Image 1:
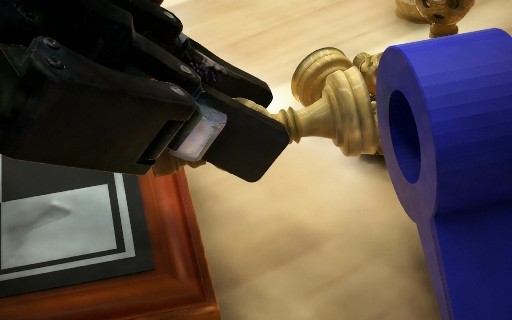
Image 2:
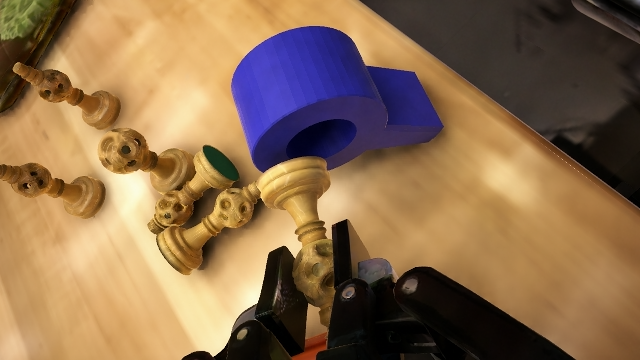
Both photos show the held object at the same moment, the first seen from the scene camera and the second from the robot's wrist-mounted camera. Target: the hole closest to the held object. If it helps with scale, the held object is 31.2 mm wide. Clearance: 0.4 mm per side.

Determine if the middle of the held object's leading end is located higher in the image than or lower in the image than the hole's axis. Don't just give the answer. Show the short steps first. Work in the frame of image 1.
Leading end at [363, 110], hole at [404, 136]
Gap along the axis ≈ 8.8 mm
Pushed straight in, it lands at [387, 105]
Its miss has a component of 33.6 px toward the top of the picture
Scale that way ≈ 2.94 px/mm
Offset = 33.6 / 2.94 = 11.4 mm
=> higher
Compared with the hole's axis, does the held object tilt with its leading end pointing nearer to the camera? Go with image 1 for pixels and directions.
yes
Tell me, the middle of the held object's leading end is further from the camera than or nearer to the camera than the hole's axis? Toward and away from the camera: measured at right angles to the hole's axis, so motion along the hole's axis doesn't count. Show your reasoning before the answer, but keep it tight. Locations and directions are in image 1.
Image 1: leading end at [363, 110], hole at [404, 136]
Image 2: leading end at [291, 174], hole at [321, 141]
Let g be the gap along the axis, d the offset away from image 1's camera, and s the offset downward in image 1
s ≈ -11.4 mm
In image 1 it looks 12.0 mm out along the axis: 0.96 g + 0.28 d = 12.0
In image 2 it looks -16.9 mm across the axis (right is positive): -0.69 d + 0.72 s = -16.9
Solving: g = 8.8 mm, d = 12.6 mm
=> further
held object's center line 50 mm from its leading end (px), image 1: [222, 142]
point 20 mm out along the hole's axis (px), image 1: [346, 147]
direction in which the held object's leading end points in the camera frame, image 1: [0.97, -0.22, 0.09]
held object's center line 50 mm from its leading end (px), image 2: [330, 288]
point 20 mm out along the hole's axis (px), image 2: [337, 181]
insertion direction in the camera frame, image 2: [-0.32, -0.86, 0.41]
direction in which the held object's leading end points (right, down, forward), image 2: [-0.32, -0.88, 0.35]
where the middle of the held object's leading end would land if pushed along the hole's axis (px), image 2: [285, 157]
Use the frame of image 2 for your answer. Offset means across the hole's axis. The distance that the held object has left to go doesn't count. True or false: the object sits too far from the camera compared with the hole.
True
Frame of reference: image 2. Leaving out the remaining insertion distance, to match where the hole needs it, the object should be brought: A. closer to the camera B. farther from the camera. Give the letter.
A
